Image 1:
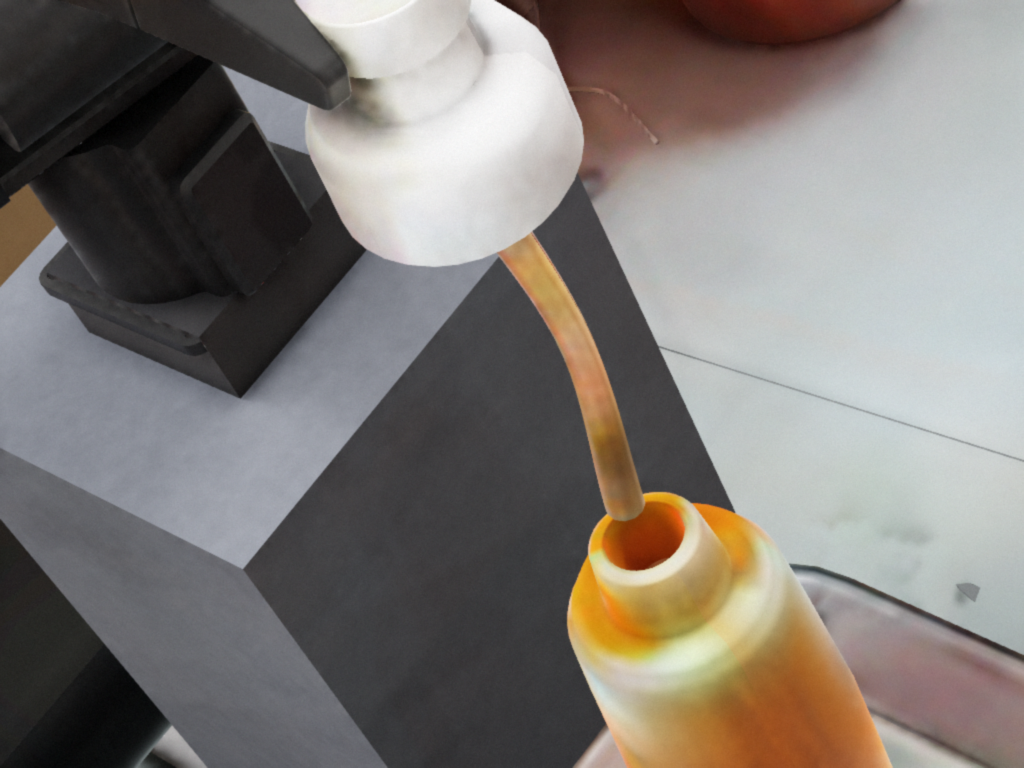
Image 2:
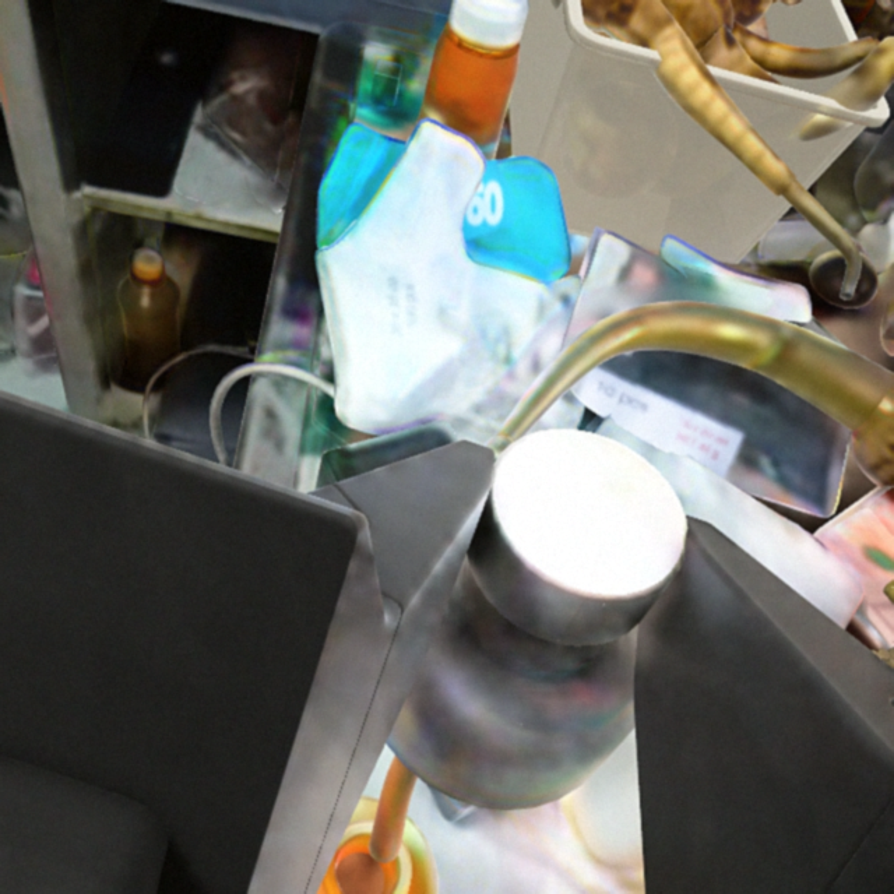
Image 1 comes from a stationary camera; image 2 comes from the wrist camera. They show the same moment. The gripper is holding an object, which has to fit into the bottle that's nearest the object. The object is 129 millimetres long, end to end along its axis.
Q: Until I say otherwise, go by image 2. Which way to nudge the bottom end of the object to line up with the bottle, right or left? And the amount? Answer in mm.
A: left, 1.7 mm
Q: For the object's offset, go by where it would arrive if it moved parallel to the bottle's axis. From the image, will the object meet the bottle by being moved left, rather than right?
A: Yes
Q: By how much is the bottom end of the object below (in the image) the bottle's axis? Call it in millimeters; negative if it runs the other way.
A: -2.0
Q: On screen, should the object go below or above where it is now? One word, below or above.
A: below
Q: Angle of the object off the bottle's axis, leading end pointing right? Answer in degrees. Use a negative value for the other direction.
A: -1
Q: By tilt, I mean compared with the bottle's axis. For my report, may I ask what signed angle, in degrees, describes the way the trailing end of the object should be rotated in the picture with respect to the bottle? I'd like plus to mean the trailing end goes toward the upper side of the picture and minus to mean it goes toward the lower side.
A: -4°
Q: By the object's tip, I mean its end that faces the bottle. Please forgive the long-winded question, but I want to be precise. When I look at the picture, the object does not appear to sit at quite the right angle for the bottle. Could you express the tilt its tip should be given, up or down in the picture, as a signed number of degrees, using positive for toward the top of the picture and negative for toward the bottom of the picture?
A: +4°
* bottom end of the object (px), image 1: (626, 507)
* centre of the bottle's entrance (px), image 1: (643, 536)
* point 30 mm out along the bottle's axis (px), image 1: (590, 432)
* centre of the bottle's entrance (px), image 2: (367, 868)
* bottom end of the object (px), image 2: (383, 847)
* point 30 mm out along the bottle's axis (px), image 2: (388, 838)
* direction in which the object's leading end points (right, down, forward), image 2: [-0.22, 0.63, 0.75]
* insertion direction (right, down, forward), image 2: [-0.21, 0.57, 0.79]
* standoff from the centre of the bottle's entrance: 12.0 mm
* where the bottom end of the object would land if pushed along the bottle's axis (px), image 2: (375, 858)
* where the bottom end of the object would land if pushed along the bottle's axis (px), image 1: (647, 547)
